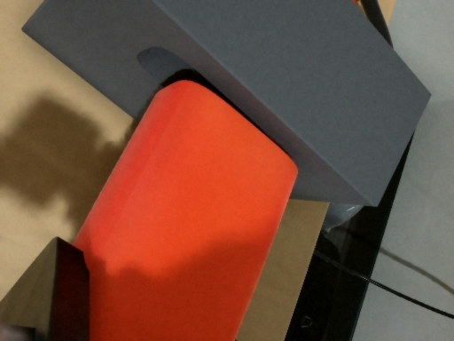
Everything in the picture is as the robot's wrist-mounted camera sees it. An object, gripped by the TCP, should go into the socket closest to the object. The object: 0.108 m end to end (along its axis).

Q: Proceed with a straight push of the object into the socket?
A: No. Swing the object's tail end 6° left and 11° away from the camera, pivoting on its leading end. Move the object 9 mm left and 2 mm away from the camera. Then slide it straight in.

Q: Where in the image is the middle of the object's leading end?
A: (228, 134)

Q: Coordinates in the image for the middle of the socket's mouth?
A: (207, 104)

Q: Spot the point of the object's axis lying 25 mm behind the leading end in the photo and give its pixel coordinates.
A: (190, 219)

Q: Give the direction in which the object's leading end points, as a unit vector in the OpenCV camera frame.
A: [0.36, -0.81, 0.46]

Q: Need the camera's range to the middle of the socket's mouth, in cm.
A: 13.7 cm

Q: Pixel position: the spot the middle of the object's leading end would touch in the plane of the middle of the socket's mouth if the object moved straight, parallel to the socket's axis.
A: (237, 119)

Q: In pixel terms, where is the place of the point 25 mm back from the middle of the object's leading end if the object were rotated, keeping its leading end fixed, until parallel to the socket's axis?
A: (177, 218)
